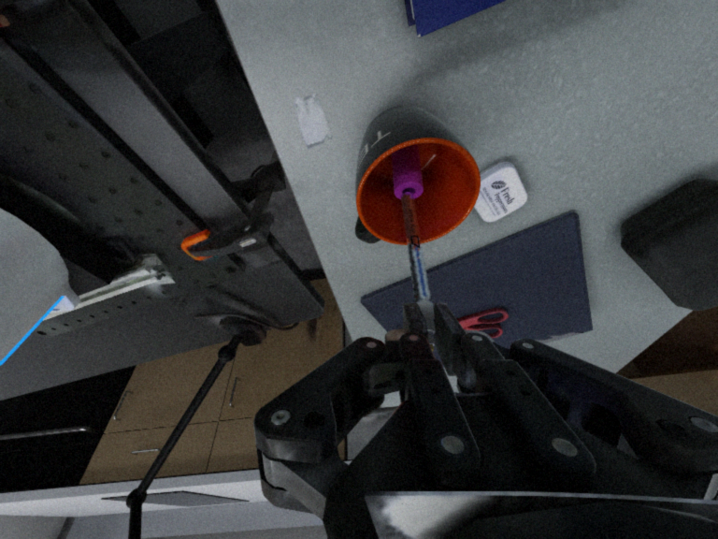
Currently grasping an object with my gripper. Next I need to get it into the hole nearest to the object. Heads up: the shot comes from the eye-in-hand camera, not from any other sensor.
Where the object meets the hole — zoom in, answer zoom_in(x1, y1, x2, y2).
zoom_in(360, 150, 460, 250)
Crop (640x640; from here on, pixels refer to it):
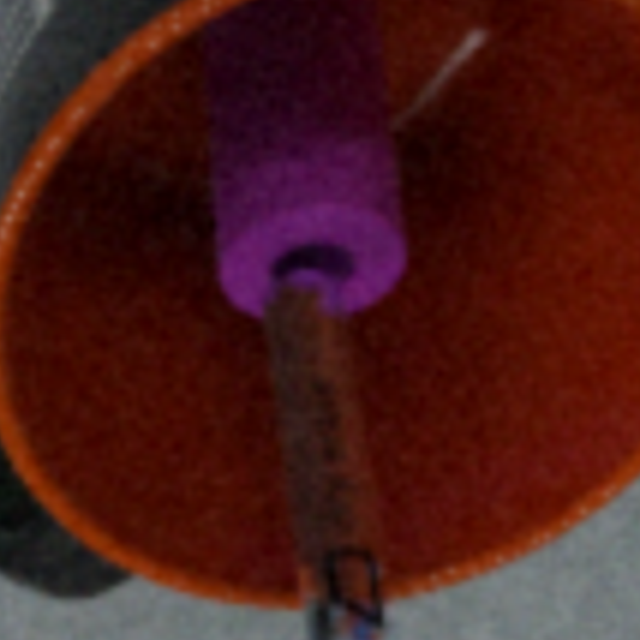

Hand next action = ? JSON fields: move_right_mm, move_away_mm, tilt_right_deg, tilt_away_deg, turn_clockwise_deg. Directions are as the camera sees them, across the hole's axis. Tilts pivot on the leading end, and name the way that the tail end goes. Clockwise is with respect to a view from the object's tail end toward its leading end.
{"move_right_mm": 1.7, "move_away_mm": 2.2, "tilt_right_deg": -2, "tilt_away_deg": 14, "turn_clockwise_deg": 0}

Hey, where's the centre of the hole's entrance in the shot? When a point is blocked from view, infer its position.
(312, 269)

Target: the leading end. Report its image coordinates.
(301, 297)

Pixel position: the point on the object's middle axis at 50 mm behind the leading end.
(347, 600)

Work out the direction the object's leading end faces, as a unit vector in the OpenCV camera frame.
[0.00, -0.81, 0.59]

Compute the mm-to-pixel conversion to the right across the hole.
8.1

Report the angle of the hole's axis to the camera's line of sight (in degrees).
54°

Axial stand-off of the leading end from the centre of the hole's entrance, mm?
5.6 mm

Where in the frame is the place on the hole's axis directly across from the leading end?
(315, 306)

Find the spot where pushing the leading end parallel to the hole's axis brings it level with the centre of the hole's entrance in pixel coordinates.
(298, 260)
